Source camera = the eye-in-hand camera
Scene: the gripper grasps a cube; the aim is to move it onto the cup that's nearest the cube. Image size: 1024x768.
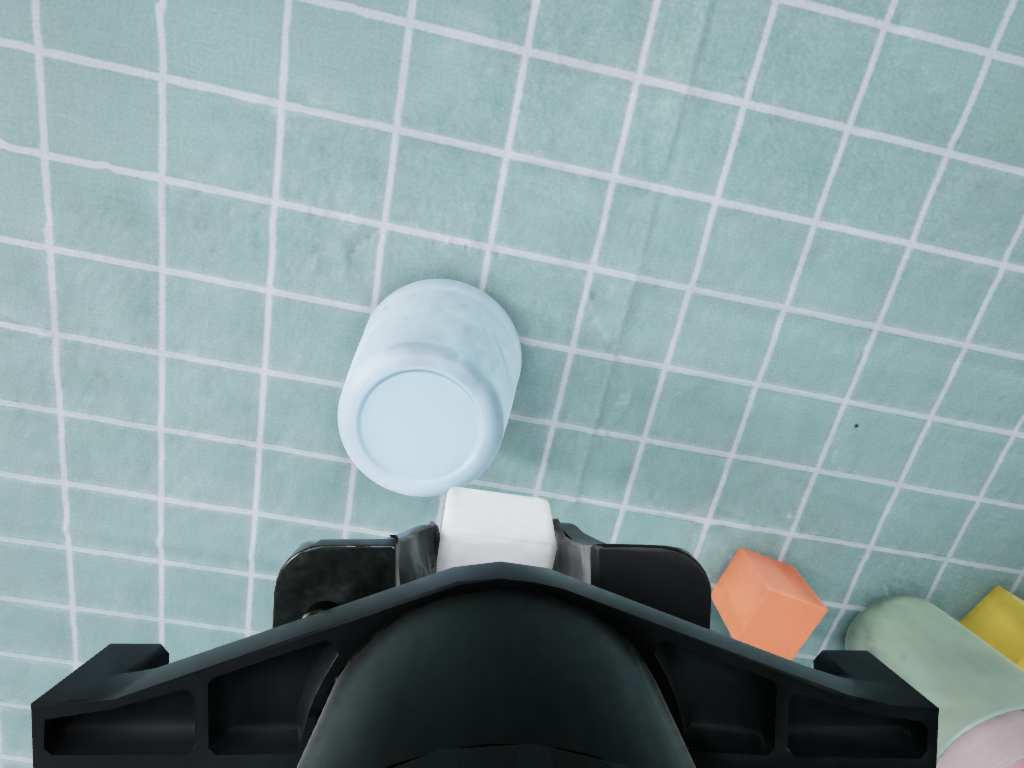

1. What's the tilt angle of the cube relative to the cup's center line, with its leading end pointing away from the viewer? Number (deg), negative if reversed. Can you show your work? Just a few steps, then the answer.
Leading end at (491, 534)
10 mm back along its center line: (491, 552)
If it were straight, that would be at (491, 552)
The difference has a component of 0.1 px away from the viewer
At about 2.68 px/mm, that's 0.1 / 2.68 = 0.0 mm
Its tail end leans asin(0.0 / 10) = 0° that way
Answer: 0
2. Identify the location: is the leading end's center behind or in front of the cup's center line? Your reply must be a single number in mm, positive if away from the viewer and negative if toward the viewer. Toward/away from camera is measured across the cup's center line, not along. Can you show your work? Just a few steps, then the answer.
Leading end at (491, 534), cup at (420, 427)
Gap along the axis ≈ 14.8 mm
Pushed straight on, it lands at (492, 510)
Its miss has a component of 73.1 px away from the viewer
Scale that way ≈ 2.56 px/mm
Offset = 73.1 / 2.56 = 28.6 mm
Answer: 28.6
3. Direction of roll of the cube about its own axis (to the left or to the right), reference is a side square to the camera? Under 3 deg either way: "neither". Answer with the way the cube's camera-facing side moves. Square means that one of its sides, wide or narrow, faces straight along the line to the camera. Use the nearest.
right
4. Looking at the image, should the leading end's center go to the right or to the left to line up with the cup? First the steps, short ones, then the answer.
Leading end at (491, 534), cup at (420, 427)
Gap along the axis ≈ 14.8 mm
Pushed straight on, it lands at (492, 510)
Its miss has a component of 82.5 px to the right
Scale that way ≈ 2.87 px/mm
Offset = 82.5 / 2.87 = 28.7 mm
Answer: left
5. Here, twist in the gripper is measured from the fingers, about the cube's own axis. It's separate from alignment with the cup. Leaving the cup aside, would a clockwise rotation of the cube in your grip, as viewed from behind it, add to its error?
Yes
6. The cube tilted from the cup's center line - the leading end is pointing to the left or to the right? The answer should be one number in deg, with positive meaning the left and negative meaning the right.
0
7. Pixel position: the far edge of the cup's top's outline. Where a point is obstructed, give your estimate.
(412, 497)
